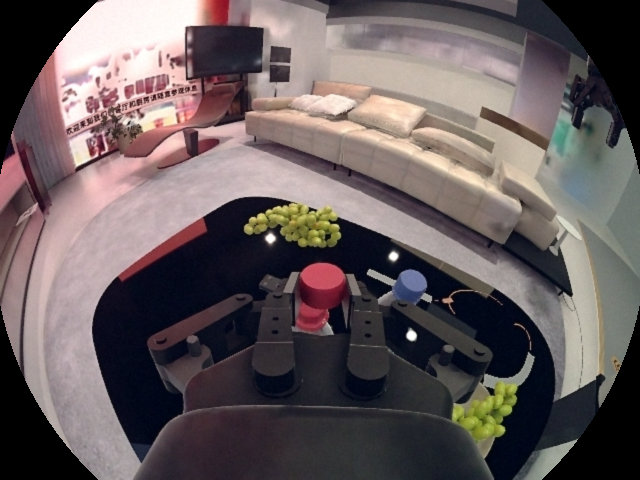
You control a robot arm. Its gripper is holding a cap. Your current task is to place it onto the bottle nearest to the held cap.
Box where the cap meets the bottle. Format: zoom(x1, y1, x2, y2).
zoom(270, 260, 370, 360)
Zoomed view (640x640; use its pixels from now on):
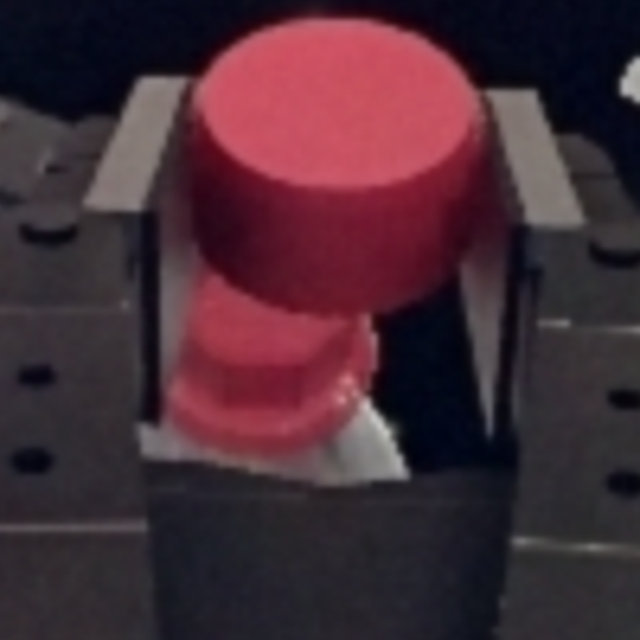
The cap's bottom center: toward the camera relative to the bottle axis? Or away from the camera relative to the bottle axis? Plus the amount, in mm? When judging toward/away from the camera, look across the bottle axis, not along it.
Toward, 7 mm
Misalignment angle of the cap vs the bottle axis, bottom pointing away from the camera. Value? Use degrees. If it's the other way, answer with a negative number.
-11
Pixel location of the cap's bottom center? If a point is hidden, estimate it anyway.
(332, 214)
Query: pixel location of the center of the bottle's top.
(261, 282)
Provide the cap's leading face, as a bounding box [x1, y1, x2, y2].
[190, 123, 475, 318]
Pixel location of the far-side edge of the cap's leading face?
(342, 123)
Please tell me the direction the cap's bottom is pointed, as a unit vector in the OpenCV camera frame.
[-0.02, 0.87, 0.50]
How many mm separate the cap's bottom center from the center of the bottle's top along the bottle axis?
26 mm
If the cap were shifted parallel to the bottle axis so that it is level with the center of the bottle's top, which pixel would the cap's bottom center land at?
(314, 338)
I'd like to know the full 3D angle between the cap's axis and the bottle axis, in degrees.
12°
